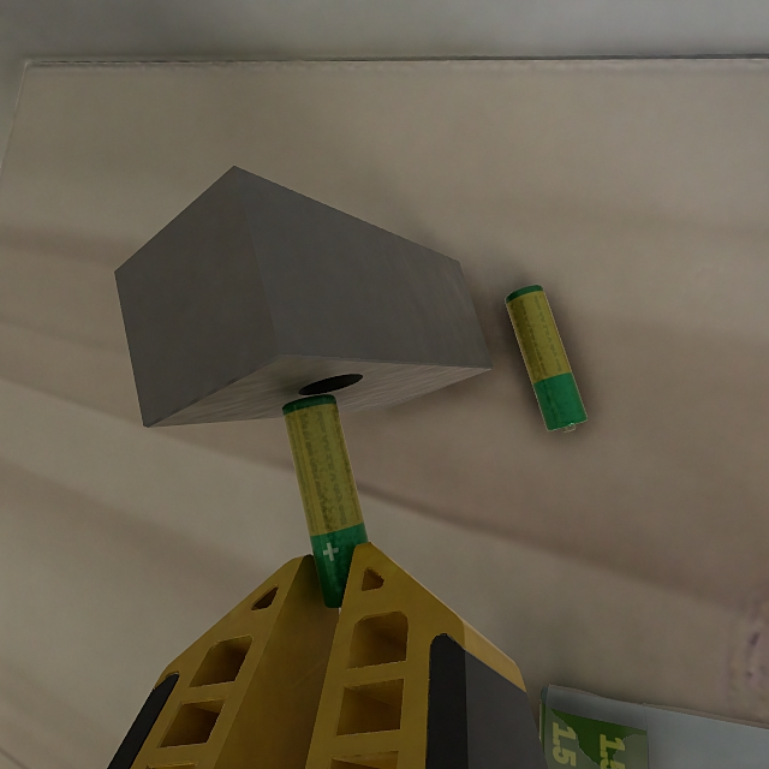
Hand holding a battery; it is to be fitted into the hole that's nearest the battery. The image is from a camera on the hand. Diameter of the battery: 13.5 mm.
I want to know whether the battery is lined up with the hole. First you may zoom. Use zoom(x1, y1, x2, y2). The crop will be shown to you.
zoom(220, 300, 510, 590)
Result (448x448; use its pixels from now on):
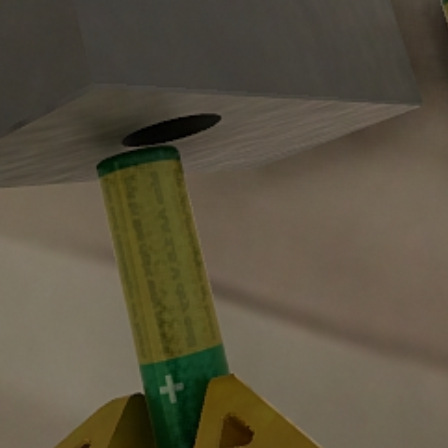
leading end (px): (135, 152)
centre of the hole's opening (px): (171, 130)
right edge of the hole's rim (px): (221, 118)
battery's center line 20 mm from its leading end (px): (163, 274)
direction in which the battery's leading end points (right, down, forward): [-0.24, -0.96, 0.16]
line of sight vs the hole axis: 78°
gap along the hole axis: 2.0 mm
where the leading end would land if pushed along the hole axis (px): (132, 140)
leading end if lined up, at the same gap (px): (174, 142)
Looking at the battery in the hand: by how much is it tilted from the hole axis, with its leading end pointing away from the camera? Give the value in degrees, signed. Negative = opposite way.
-1
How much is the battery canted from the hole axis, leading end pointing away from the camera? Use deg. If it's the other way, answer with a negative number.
-1
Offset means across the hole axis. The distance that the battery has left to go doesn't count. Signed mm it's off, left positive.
6.5 mm
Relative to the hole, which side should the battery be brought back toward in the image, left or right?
Right
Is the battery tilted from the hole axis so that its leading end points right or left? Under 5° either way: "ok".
ok
